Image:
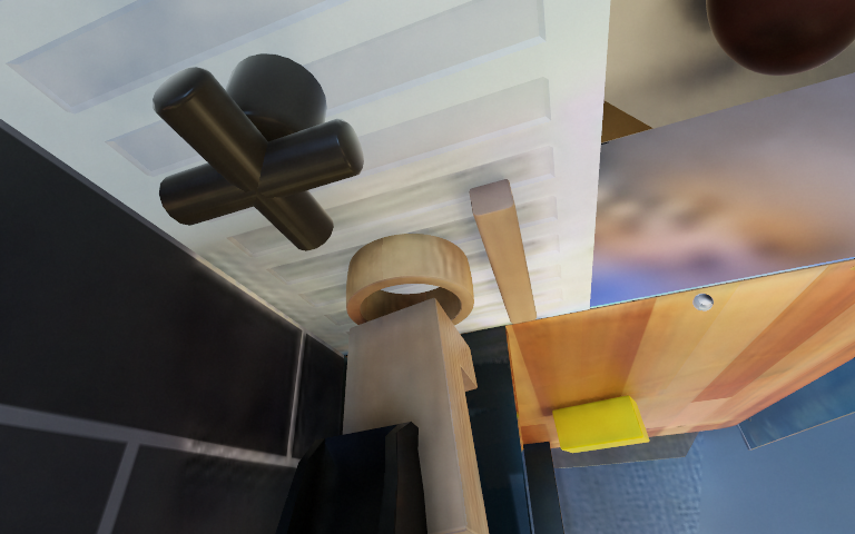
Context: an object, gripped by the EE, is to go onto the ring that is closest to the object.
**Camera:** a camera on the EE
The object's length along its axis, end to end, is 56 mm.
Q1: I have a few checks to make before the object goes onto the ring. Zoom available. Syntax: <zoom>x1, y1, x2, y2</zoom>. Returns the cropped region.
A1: <zoom>290, 104, 720, 534</zoom>
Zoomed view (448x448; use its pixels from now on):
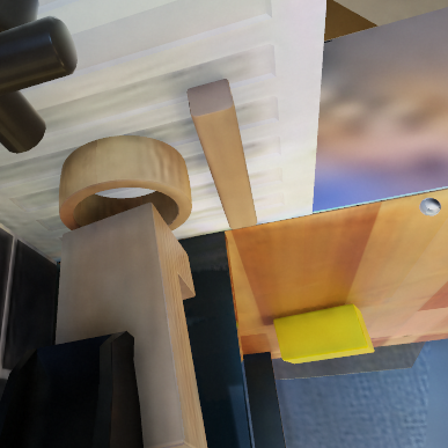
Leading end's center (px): [128, 244]
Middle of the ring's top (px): [126, 214]
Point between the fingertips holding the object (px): [91, 355]
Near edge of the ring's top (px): [124, 178]
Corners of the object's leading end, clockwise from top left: [61, 233], [151, 200], [187, 254], [109, 279]
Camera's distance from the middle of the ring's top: 12.3 cm
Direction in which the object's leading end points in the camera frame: [-0.09, -0.69, 0.72]
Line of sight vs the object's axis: 54 degrees
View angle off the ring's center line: 62 degrees
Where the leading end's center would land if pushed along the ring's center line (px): [127, 222]
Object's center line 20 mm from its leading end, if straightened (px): [131, 311]
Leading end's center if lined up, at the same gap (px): [127, 236]
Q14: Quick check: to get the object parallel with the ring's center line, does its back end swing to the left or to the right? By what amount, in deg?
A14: 1 degree left
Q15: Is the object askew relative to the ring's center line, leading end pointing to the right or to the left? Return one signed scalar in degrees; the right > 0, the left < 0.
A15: -1
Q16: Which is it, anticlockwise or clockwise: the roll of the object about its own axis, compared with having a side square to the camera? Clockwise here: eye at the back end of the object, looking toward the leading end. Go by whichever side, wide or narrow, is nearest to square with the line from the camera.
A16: Anticlockwise
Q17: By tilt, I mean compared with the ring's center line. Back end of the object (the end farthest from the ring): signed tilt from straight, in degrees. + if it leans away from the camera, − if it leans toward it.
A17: -12°
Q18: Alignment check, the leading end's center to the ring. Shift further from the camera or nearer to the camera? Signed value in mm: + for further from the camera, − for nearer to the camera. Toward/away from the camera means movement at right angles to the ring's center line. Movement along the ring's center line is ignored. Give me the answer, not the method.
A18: -5.7
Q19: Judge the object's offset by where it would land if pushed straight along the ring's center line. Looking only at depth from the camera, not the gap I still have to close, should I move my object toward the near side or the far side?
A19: Toward the near side.
